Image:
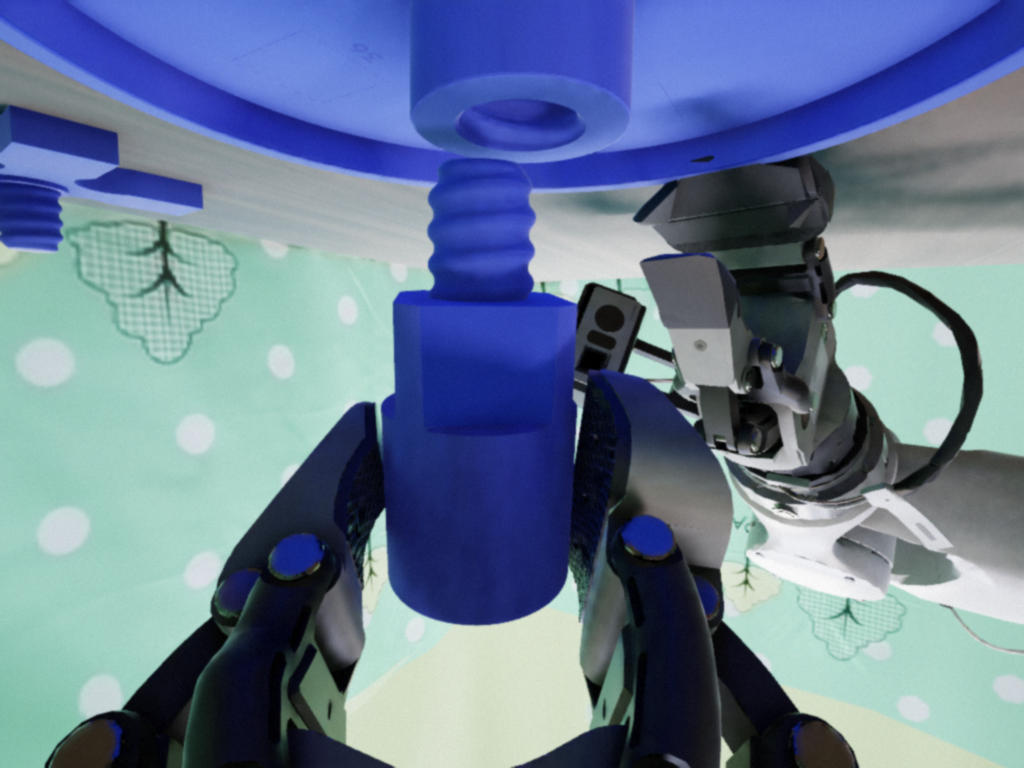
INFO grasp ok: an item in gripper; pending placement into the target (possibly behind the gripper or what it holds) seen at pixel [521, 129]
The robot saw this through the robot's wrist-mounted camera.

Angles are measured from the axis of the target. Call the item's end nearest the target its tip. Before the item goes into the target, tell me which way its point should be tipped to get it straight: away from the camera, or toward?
Away
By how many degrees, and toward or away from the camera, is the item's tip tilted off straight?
9 degrees, toward the camera.
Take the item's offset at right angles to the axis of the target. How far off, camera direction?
1.9 mm too close to the camera.
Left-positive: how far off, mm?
7.7 mm
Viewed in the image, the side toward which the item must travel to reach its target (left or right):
Right
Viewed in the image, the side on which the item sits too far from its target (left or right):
Left
